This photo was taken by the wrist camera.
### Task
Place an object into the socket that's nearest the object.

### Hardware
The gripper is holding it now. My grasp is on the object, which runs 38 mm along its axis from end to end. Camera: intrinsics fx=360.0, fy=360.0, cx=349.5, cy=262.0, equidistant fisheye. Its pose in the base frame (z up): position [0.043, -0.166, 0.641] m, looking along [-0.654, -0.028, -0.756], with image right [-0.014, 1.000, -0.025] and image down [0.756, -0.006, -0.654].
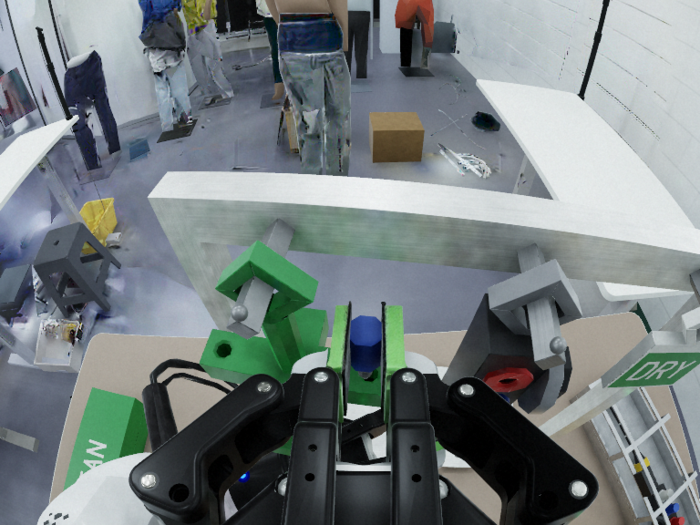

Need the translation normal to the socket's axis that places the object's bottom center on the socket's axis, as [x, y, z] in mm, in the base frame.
[-6.6, 2.5, 0.0]
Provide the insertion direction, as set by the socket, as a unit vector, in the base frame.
[0.00, 0.00, -1.00]
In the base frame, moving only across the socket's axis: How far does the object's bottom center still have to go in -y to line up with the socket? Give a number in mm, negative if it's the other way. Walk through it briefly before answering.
Move right ≈ 2.2 mm, along [0.05, 1.00, 0.00]
Move away from the camera ≈ 6.7 mm, along [-1.00, 0.05, 0.00]
y: 2.2 × 1.0 + 6.7 × 0.05 = 2.5 mm
Final answer: -2.5
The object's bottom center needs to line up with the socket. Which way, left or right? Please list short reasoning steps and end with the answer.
Bottom at [365, 375], socket at [369, 372]
Gap along the axis ≈ 11.2 mm
Pushed straight in, it lands at [364, 384]
Its miss has a component of 4.2 px left
Scale that way ≈ 1.91 px/mm
Offset = 4.2 / 1.91 = 2.2 mm
Final answer: right
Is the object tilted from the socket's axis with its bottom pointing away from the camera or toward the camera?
toward
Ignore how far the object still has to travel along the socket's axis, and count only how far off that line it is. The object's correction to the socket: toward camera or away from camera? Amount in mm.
Away from camera, 6.7 mm.
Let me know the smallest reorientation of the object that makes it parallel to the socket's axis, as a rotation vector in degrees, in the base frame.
[0, 7, 0]
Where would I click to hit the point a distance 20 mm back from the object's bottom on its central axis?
[365, 353]
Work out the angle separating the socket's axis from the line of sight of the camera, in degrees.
23°
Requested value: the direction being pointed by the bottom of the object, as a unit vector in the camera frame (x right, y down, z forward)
[0.03, 0.74, 0.67]
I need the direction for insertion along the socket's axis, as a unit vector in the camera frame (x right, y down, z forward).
[0.03, 0.65, 0.76]
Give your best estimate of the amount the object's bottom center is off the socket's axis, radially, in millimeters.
7.1 mm
